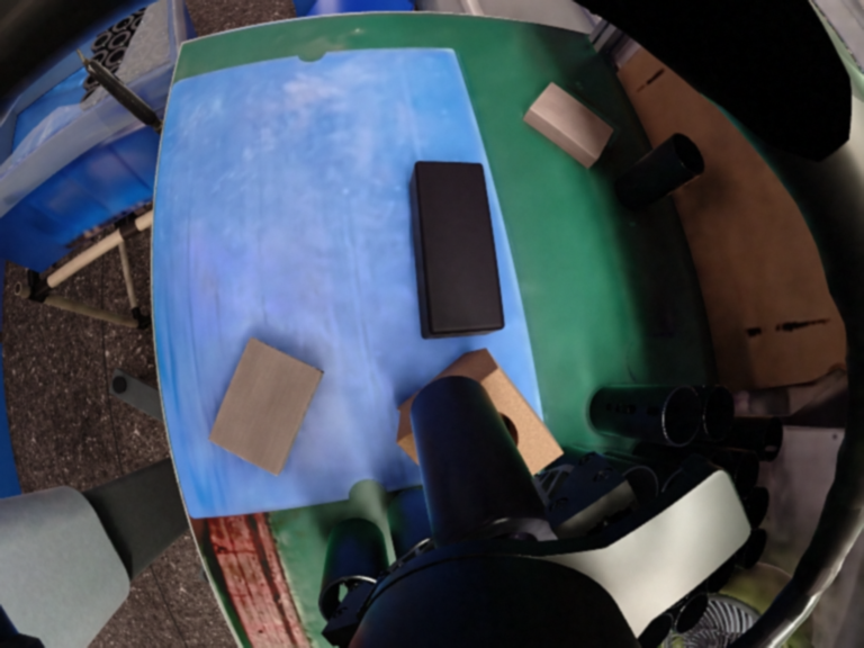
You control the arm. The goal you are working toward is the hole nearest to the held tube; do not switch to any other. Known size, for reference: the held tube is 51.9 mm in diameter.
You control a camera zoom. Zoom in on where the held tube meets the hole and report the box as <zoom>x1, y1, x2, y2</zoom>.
<zoom>250, 290, 560, 600</zoom>
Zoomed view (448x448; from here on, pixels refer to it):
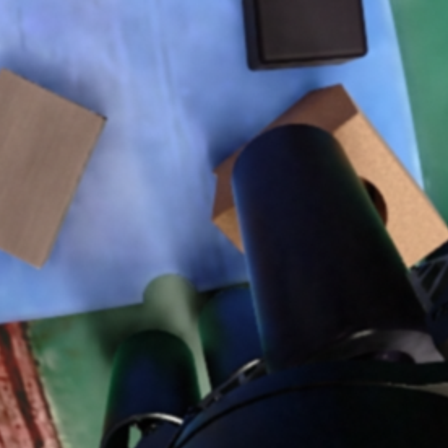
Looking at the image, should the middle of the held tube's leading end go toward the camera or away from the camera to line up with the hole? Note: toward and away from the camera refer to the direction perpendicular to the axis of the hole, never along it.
Away
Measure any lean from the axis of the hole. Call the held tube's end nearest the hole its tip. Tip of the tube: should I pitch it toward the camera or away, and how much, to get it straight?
Away, 11°
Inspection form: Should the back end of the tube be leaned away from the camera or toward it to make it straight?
The back end should be leaned 11° toward the camera.
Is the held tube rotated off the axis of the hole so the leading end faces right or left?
Left
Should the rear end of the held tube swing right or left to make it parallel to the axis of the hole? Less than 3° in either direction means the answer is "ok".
Left
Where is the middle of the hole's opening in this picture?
(332, 222)
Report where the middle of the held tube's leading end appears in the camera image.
(290, 174)
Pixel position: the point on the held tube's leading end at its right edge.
(346, 158)
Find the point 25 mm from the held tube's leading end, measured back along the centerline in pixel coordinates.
(302, 208)
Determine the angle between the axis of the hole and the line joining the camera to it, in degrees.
30°
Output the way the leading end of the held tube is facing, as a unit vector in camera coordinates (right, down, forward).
[-0.15, -0.35, 0.92]
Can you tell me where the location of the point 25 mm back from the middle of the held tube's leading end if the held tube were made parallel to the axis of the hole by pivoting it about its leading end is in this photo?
(294, 200)
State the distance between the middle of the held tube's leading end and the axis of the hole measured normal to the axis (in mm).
35 mm
